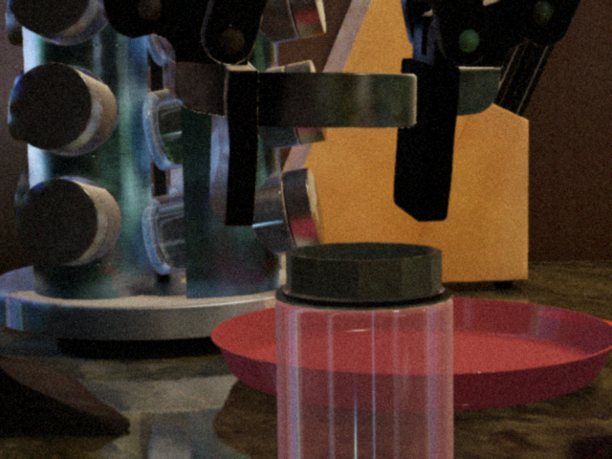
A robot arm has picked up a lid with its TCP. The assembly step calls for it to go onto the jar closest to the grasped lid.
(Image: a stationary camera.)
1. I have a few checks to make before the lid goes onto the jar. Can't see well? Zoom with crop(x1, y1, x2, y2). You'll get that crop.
crop(140, 0, 520, 380)
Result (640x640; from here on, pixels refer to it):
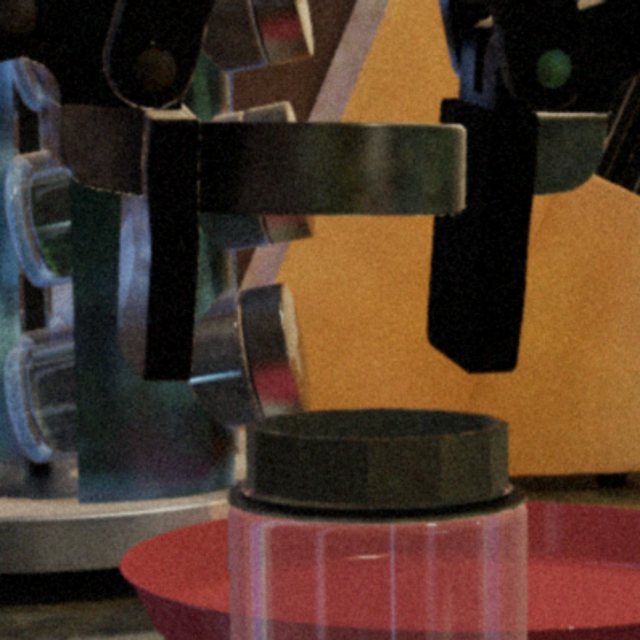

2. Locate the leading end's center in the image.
x=314, y=212

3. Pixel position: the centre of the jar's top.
x=375, y=422

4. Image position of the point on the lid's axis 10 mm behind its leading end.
x=315, y=143

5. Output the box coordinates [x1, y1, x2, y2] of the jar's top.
[247, 408, 505, 439]

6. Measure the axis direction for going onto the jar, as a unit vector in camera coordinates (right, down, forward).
[0.02, 0.99, 0.10]

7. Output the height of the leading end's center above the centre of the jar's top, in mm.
30.0

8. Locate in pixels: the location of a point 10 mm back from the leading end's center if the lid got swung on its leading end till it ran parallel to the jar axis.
x=313, y=143

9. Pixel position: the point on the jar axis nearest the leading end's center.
x=373, y=212

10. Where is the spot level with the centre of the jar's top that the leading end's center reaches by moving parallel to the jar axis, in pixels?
x=317, y=418

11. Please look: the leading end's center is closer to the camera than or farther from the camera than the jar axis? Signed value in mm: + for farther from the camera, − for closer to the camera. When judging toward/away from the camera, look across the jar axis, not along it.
6.2

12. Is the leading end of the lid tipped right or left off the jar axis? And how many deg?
1 deg left

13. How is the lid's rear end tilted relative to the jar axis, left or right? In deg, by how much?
1 deg right

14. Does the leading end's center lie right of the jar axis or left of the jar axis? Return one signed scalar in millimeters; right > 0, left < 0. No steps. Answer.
-8.4

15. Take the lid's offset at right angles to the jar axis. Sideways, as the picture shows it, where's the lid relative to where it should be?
Too far left
